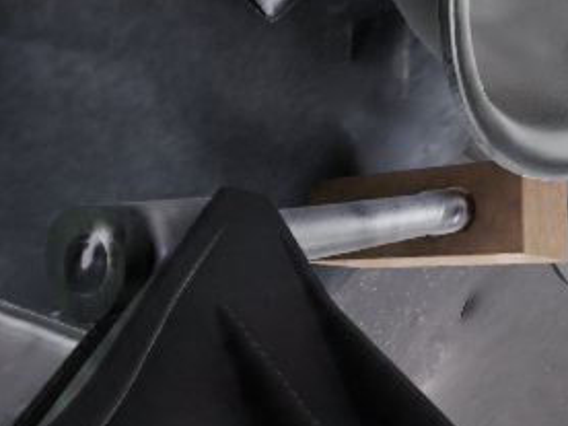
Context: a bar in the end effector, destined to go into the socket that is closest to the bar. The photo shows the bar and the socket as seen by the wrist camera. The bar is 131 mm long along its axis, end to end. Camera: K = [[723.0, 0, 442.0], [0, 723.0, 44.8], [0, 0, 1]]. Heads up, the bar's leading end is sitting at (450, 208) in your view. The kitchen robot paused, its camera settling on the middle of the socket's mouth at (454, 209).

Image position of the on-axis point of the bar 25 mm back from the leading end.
(412, 214)
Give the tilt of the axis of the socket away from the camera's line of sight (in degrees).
34
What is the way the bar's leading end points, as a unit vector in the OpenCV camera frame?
[0.45, 0.14, 0.88]
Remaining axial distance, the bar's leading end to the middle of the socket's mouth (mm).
3.0 mm
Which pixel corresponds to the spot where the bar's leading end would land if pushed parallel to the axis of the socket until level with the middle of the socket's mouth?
(456, 210)
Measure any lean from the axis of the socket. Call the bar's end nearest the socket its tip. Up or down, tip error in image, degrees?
Up 9°
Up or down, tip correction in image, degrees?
Down 9°
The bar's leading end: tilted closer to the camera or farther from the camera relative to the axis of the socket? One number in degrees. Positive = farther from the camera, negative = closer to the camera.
+10
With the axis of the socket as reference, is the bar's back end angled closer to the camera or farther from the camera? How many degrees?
10° closer
